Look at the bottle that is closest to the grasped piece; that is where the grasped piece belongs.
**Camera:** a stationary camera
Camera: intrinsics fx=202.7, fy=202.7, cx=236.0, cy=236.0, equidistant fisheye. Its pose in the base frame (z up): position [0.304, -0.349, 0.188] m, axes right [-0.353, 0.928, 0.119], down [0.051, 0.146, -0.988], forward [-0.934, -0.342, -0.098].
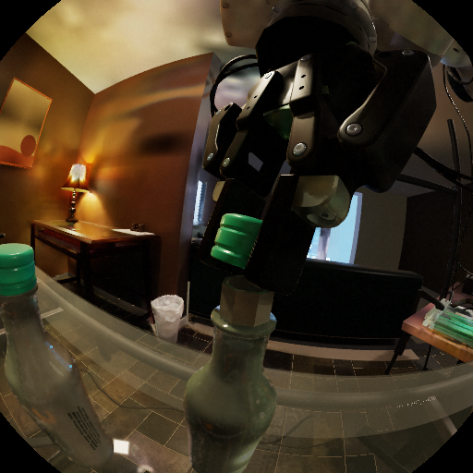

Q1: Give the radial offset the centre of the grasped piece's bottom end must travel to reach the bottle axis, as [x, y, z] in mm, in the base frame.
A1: [0.7, 3.7, 0.0]
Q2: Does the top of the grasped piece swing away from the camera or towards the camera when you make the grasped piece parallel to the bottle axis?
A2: towards
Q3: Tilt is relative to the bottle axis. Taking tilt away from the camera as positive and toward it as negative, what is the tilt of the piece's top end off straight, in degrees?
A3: +9°
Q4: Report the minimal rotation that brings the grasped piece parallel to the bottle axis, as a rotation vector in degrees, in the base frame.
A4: [7, 11, 0]
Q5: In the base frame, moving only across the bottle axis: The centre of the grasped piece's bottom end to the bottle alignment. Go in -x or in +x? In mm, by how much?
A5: 1 mm +x
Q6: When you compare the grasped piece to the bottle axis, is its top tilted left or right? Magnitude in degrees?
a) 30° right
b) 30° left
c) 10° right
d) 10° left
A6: c
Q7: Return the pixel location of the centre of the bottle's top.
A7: (249,283)
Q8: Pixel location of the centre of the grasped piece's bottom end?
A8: (242,264)
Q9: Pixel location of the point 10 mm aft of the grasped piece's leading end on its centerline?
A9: (250,239)
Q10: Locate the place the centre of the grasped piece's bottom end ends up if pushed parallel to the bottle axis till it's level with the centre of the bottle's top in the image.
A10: (240,280)
